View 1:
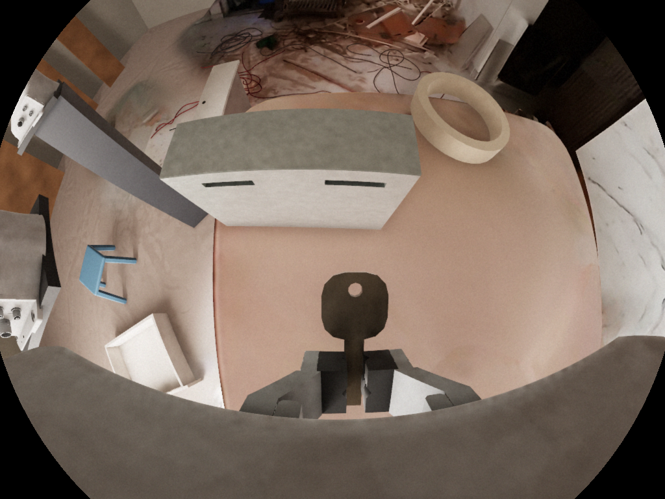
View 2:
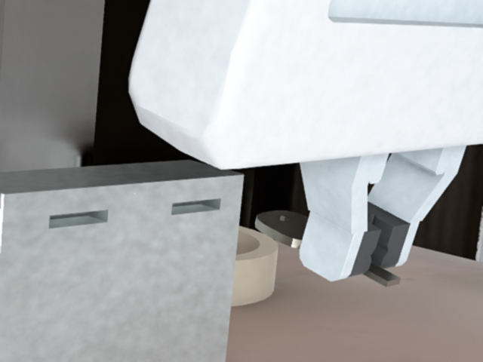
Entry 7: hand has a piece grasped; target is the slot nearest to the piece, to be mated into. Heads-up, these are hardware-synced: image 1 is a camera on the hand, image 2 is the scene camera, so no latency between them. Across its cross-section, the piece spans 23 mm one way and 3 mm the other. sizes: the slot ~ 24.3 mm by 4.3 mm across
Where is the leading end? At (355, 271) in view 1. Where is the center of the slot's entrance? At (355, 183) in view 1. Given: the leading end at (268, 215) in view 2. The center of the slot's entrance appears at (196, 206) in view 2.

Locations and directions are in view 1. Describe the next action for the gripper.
Swing the piece's back end 11° toward the viewer, pivoting on its leading end. Shift the piece 4 mm away from the viewer. Then push it straight in.
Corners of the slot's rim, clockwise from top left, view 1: (324, 180), (386, 183), (384, 187), (324, 184)
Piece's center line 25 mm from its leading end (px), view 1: (354, 340)
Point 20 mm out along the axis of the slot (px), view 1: (355, 232)
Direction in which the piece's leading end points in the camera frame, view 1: [0.00, -1.00, -0.01]
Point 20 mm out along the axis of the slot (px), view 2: (236, 218)
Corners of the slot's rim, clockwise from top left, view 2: (172, 203), (220, 198), (219, 209), (171, 215)
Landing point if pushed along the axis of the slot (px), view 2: (197, 195)
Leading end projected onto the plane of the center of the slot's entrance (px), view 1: (355, 178)
